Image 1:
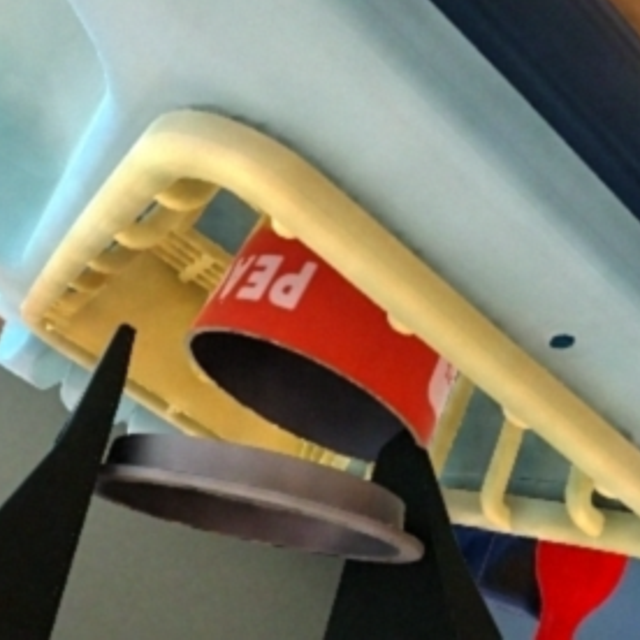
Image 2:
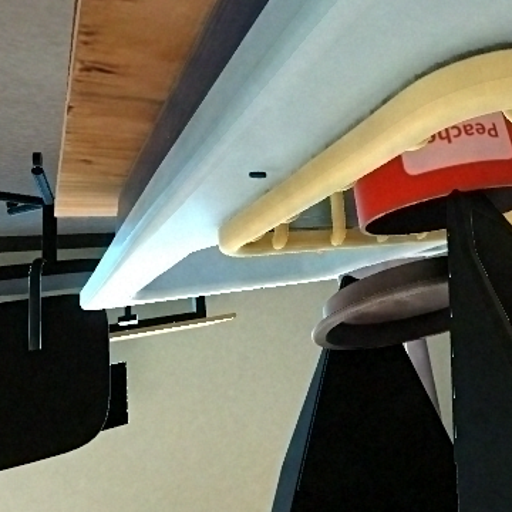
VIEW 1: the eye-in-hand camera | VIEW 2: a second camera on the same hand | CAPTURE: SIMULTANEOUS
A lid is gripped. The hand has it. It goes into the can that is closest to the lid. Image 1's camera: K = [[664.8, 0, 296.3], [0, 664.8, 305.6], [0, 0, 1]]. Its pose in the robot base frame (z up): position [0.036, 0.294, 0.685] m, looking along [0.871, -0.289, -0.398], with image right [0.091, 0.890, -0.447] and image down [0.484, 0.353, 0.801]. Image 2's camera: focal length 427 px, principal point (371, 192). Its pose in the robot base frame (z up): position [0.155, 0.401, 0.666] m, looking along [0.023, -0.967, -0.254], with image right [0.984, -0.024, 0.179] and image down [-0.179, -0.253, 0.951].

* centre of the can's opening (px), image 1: (300, 401)
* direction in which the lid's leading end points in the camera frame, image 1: [0.20, -0.88, 0.42]
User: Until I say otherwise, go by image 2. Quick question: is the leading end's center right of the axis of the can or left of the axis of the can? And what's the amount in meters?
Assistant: left, 0.0171 m
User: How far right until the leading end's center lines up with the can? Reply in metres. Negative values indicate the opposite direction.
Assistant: 0.0171
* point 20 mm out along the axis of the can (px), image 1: (260, 478)
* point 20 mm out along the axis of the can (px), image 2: (463, 272)
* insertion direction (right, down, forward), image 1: [0.45, -0.80, 0.40]
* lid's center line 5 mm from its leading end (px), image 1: (251, 505)
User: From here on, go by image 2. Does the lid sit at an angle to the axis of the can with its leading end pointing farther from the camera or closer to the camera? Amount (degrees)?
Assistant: farther, 14 deg
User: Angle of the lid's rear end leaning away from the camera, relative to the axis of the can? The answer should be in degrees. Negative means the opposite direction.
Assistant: -14
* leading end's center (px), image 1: (257, 479)
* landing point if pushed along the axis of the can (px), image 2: (399, 220)
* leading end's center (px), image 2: (413, 292)
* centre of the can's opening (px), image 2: (450, 213)
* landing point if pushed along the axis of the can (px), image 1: (310, 378)
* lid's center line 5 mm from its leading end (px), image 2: (417, 308)
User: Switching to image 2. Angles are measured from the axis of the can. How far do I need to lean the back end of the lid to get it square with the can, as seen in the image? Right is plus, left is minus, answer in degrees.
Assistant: -4°
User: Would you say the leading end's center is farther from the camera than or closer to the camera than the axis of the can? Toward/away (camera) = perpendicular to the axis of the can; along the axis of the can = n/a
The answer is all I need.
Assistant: closer
